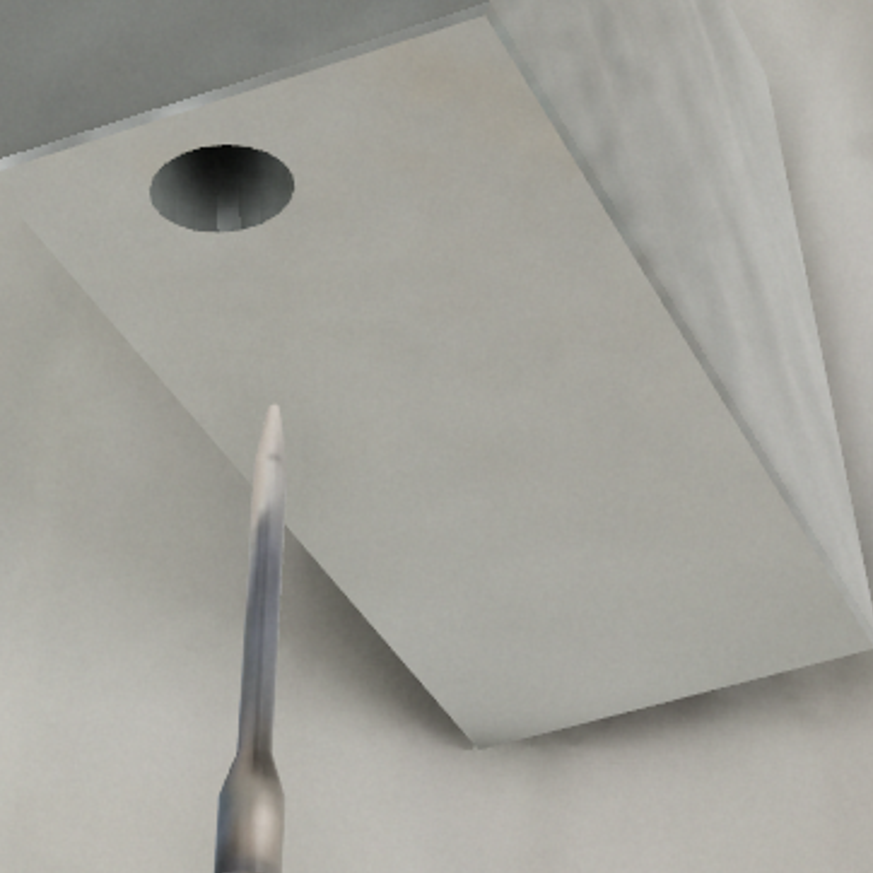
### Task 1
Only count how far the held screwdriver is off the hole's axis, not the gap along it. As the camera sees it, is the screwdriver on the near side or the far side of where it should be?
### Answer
the far side
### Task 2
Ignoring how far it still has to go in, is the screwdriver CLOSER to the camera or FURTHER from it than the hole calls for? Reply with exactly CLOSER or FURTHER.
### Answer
FURTHER
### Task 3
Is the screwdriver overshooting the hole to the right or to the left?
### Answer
right
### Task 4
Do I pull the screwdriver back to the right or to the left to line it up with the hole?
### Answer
left
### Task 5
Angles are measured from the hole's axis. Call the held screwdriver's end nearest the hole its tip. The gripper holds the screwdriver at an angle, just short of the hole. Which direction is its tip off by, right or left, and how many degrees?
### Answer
Right, 6 degrees
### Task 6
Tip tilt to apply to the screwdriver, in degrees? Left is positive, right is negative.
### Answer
+6°
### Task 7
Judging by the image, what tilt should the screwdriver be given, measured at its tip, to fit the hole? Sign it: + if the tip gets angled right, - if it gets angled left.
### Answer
-6°
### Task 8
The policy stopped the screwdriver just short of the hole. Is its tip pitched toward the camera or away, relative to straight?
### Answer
Its tip is pitched away from the camera.
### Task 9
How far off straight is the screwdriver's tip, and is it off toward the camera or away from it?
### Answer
2°, away from the camera
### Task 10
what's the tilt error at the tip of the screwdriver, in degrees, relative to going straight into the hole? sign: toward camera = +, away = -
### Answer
-2°
